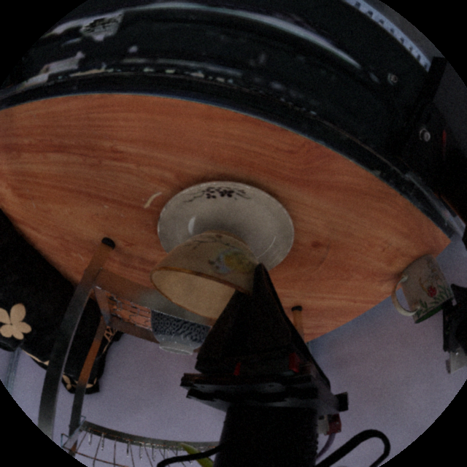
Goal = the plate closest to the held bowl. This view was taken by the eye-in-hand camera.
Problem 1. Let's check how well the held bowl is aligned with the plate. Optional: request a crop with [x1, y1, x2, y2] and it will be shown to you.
[70, 140, 330, 400]
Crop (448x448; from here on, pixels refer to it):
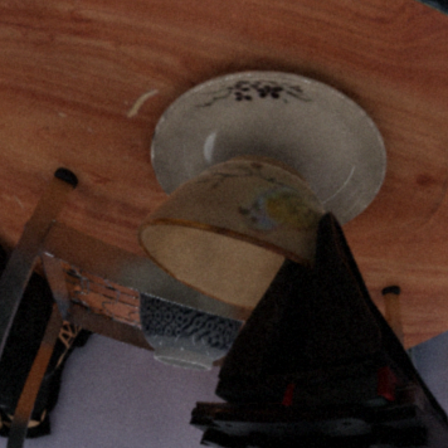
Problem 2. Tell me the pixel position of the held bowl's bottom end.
[265, 186]
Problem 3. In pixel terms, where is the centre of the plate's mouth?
[268, 177]
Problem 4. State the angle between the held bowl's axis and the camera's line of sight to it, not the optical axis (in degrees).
55
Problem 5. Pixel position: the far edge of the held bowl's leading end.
[263, 211]
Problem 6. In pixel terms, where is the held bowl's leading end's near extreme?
[267, 155]
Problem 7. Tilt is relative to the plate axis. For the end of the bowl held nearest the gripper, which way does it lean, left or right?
left
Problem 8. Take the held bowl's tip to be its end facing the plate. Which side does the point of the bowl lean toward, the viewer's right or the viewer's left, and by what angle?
The viewer's right, 10°
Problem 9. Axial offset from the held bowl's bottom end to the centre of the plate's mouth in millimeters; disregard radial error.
7.6 mm
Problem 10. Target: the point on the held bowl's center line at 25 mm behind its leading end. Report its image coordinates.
[254, 220]
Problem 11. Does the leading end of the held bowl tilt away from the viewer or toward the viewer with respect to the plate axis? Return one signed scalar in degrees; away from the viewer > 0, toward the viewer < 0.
-5
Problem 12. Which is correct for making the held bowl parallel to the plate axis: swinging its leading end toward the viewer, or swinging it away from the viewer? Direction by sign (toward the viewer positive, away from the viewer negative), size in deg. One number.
-5
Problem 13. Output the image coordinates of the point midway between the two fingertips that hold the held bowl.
[328, 236]
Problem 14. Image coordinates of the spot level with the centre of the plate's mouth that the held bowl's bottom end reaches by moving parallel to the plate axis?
[266, 177]
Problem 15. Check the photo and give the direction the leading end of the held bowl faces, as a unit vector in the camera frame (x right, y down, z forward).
[0.23, -0.73, 0.64]
